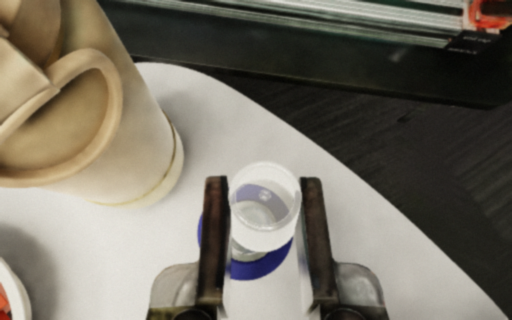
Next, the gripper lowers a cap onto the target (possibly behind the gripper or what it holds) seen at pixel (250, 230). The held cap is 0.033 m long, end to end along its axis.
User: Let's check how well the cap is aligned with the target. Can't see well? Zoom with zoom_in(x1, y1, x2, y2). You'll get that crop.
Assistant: zoom_in(210, 130, 330, 250)
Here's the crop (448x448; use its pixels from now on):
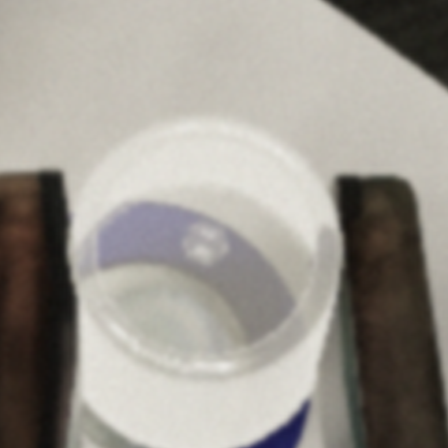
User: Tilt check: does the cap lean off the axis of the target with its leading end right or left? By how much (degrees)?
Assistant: right, 3°
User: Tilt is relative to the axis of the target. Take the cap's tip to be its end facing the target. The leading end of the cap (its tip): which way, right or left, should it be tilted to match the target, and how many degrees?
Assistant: Left, 3°
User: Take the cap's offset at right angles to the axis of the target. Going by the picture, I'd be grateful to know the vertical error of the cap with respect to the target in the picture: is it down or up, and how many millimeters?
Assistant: Up, 5.8 mm
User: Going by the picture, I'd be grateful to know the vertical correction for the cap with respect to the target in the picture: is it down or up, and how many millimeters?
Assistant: Down, 5.8 mm
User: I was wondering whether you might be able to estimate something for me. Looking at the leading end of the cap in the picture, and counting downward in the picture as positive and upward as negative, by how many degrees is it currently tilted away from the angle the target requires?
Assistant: +6°
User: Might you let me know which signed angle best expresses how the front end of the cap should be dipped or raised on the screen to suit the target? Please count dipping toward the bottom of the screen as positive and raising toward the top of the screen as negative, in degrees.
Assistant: -6°
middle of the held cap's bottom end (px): (194, 314)
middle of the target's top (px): (149, 374)
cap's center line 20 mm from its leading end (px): (200, 275)
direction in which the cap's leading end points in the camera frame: [-0.01, 0.32, 0.95]
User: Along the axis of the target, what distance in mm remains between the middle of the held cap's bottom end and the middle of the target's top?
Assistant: Can't tell exactly when looking along the axis: about 0 to 12 mm. A look from the side would settle it.
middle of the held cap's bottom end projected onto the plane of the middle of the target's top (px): (191, 316)
